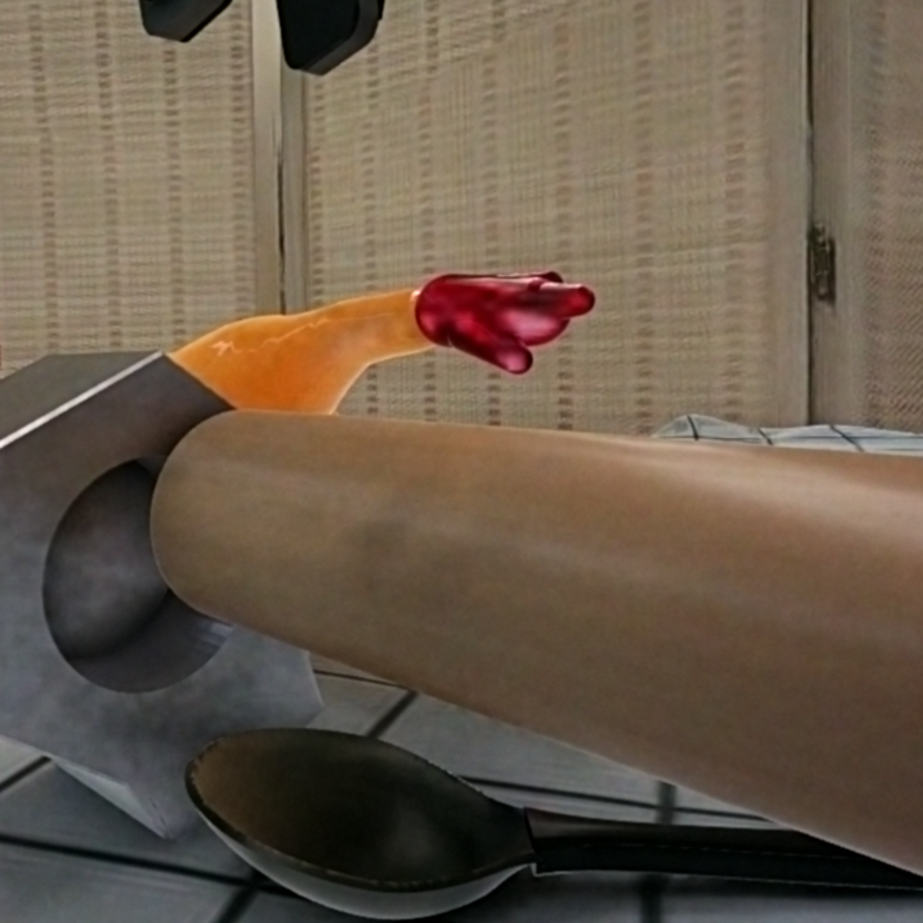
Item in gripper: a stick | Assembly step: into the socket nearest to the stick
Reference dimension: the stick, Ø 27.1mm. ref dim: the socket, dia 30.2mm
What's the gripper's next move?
Move the stick 10.0 mm down in the image and 7.0 mm closer to the camera. Then push it straight in.
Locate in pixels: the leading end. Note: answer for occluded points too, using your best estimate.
(237, 512)
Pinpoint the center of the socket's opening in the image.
(155, 573)
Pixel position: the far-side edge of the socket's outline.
(247, 592)
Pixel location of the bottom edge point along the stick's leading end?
(210, 614)
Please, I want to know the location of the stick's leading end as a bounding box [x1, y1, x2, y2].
[145, 409, 316, 615]
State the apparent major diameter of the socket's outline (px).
243 px
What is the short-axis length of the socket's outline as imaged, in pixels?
203 px
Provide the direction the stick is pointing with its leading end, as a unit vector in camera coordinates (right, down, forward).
[-0.66, -0.05, 0.75]
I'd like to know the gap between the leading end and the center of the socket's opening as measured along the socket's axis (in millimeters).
4.3 mm
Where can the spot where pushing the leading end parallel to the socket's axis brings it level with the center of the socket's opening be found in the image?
(218, 508)
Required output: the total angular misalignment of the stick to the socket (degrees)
1°
